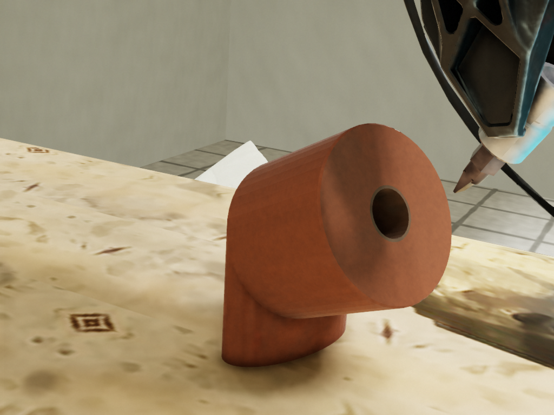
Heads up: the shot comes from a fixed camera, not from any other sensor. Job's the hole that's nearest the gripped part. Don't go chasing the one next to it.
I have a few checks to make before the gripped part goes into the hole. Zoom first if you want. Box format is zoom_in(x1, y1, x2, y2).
zoom_in(254, 30, 554, 330)
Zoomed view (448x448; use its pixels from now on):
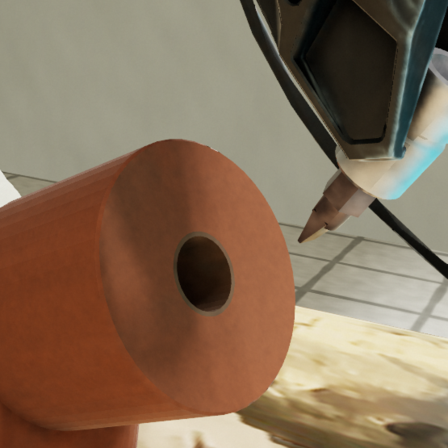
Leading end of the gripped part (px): (306, 240)
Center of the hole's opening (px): (204, 273)
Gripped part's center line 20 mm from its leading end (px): (386, 151)
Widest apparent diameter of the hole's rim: 77 px
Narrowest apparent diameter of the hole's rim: 52 px
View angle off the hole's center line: 48°
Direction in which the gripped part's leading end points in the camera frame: [-0.41, 0.63, 0.66]
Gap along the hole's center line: 23.6 mm
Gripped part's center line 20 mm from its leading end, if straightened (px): (418, 210)
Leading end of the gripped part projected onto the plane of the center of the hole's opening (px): (198, 268)
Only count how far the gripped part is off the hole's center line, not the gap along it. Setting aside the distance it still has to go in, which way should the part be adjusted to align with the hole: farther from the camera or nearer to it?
Farther
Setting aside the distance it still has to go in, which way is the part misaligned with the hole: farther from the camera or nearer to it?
Nearer
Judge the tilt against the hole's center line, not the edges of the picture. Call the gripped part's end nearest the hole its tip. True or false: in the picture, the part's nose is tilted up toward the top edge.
False
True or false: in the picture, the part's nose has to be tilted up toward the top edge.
True
